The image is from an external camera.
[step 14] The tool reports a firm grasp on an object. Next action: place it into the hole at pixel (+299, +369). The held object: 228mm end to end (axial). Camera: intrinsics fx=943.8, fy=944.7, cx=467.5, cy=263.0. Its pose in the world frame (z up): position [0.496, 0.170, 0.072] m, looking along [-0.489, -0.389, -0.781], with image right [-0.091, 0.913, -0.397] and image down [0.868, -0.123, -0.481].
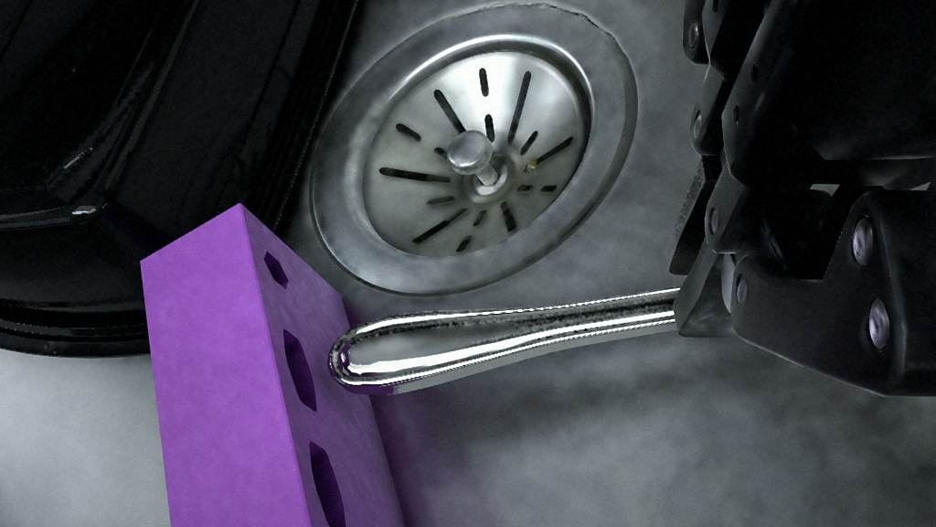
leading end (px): [331, 364]
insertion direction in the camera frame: [-0.87, 0.48, 0.15]
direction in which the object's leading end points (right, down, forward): [-0.94, 0.18, 0.29]
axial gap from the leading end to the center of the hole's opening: 3.0 mm
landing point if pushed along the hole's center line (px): [322, 369]
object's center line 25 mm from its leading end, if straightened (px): [413, 319]

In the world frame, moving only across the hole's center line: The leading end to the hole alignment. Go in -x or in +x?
+x

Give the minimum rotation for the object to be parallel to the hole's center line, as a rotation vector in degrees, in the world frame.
[3, 2, 19]

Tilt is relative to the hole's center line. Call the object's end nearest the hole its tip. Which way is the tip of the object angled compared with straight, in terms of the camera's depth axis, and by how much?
Away from the camera, 9°

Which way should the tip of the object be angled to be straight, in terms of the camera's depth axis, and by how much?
Toward the camera, 9°

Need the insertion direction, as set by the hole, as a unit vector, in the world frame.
[0.42, -0.91, 0.00]

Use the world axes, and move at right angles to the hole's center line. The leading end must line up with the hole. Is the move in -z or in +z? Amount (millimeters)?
13.2 mm +z

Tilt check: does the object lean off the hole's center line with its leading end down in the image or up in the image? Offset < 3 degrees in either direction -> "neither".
up

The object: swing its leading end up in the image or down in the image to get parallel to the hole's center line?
down

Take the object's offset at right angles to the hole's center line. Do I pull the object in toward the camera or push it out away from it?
Pull it in toward the camera, 14.5 mm.
